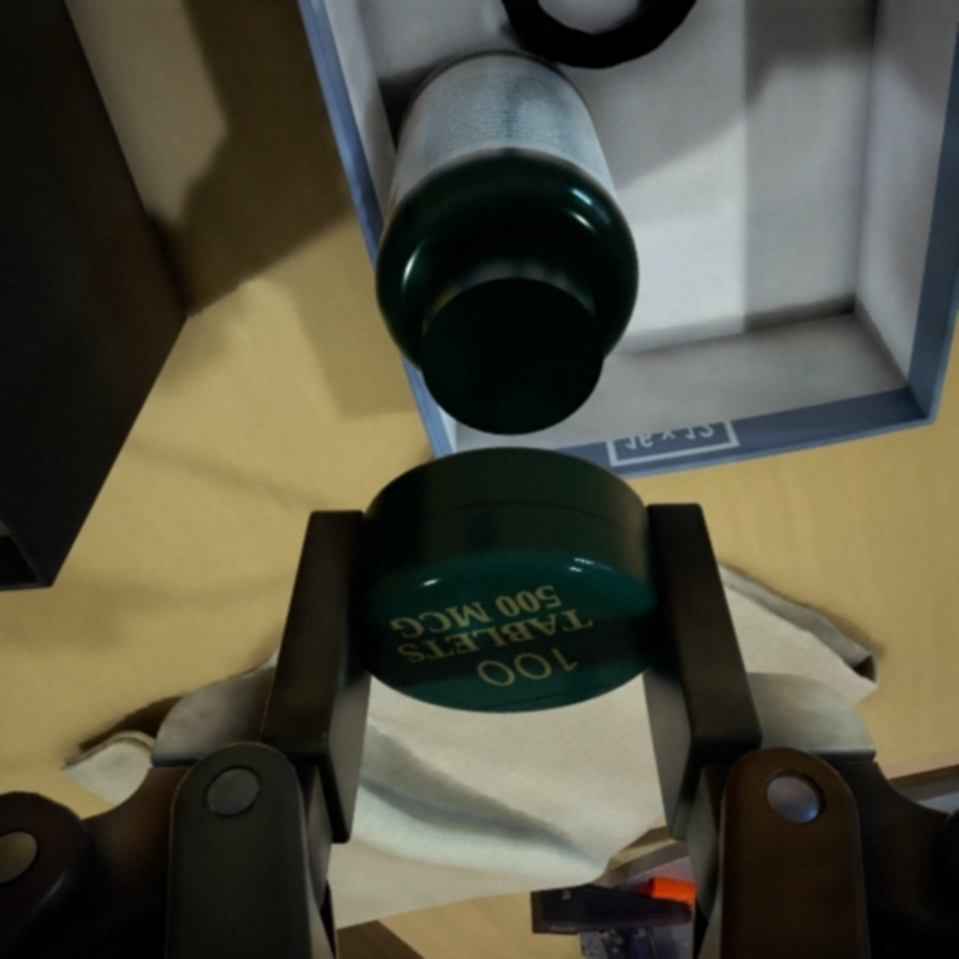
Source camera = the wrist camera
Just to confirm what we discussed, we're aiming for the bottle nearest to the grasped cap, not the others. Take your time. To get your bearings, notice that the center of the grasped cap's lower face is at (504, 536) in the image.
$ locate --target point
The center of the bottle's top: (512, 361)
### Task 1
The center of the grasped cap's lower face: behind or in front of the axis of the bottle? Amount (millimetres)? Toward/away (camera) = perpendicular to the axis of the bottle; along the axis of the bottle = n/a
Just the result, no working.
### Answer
behind, 4 mm
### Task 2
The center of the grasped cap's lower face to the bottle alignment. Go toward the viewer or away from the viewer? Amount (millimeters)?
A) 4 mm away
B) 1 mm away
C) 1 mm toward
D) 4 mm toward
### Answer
D
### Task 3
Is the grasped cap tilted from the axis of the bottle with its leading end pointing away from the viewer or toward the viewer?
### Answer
toward
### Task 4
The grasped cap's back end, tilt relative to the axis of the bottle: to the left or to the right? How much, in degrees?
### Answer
left, 1°
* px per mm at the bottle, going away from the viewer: 5.1
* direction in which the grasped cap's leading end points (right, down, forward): [-0.01, -0.78, 0.62]
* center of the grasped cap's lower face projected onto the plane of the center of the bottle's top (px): (497, 381)
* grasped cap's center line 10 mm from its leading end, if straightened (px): (507, 589)
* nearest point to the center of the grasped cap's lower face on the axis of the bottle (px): (522, 514)
